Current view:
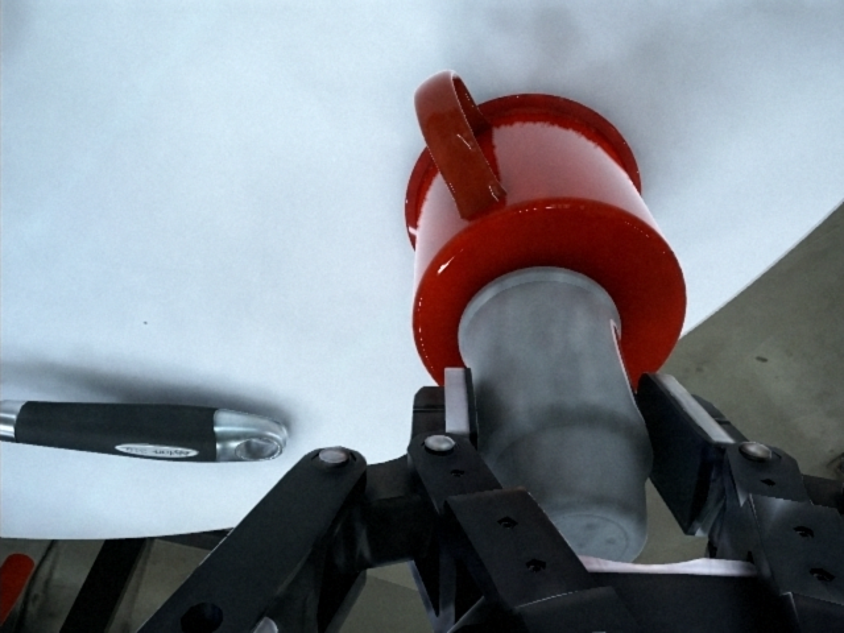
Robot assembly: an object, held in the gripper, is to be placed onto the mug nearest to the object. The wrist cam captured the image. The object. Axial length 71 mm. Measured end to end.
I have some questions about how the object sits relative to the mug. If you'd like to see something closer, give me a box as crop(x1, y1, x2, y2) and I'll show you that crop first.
crop(240, 70, 740, 570)
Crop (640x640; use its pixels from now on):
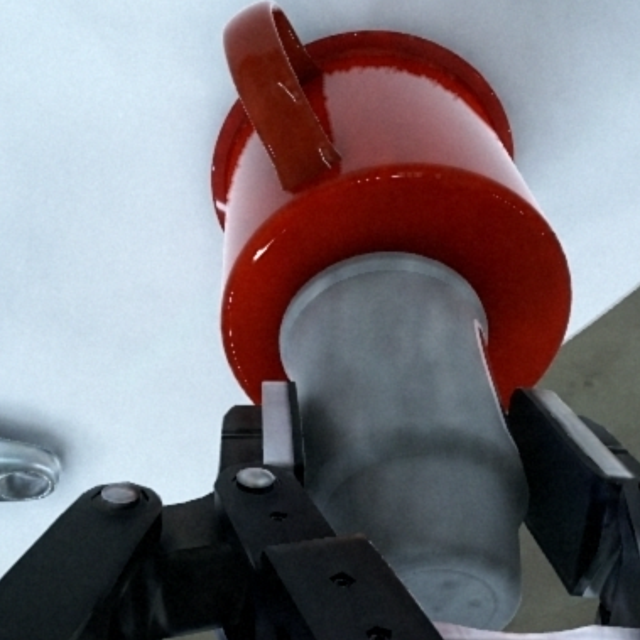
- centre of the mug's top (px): (392, 332)
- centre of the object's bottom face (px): (381, 335)
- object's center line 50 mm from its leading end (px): (412, 506)
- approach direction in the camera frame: [0.03, -0.57, 0.82]
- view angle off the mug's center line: 36.8°
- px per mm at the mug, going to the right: 4.5
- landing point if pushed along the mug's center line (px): (380, 331)
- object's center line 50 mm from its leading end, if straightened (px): (413, 503)

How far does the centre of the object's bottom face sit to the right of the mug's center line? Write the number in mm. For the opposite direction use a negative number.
-3

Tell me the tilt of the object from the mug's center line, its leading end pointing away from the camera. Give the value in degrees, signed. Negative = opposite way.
-0.8
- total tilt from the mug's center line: 0.8°
